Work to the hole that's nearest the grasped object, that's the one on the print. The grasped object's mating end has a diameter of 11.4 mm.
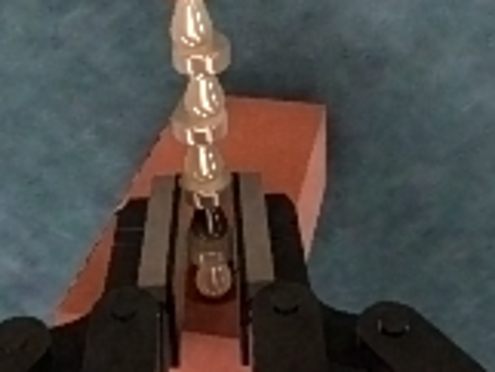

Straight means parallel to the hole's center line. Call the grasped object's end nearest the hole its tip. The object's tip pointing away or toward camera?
away
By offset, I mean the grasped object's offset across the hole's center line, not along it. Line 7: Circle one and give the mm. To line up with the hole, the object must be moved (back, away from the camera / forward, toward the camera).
Back, away from the camera, 2.8 mm
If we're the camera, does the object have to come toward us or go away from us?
away from us
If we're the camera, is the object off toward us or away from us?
toward us
